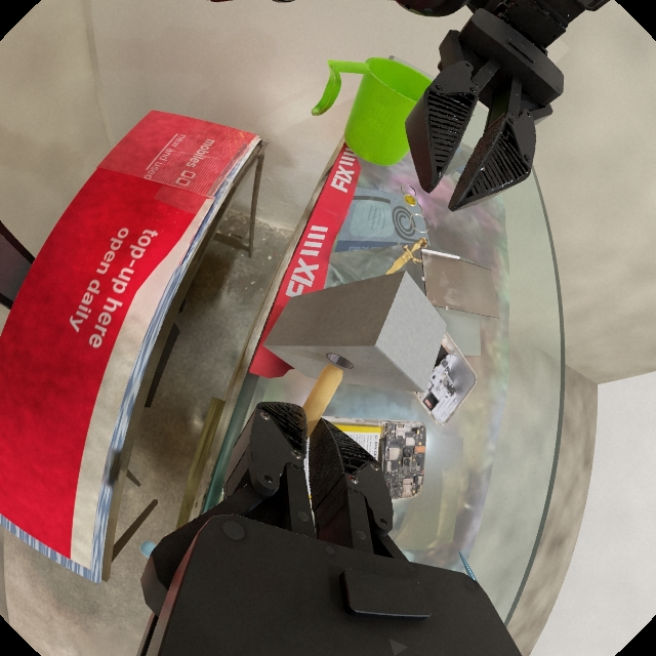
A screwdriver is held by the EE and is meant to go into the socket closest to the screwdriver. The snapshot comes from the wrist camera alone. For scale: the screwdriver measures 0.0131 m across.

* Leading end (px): [336, 367]
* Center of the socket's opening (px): [339, 360]
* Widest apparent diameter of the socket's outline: 27 px
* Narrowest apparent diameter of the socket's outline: 8 px
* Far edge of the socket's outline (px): [338, 364]
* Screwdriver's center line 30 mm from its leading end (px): [312, 409]
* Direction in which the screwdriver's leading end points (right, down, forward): [0.48, -0.87, 0.15]
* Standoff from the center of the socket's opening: 3.8 mm
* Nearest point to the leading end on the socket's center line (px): [337, 366]
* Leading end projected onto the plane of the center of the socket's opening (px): [338, 362]
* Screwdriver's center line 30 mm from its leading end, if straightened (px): [315, 410]
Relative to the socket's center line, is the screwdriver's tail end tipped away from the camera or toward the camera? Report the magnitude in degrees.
Away, 14°
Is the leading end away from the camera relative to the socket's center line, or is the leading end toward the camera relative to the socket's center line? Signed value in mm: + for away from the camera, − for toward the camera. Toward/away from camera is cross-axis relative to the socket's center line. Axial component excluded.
3.0
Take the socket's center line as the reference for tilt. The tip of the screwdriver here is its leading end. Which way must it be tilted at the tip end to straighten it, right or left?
left
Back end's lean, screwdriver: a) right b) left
b
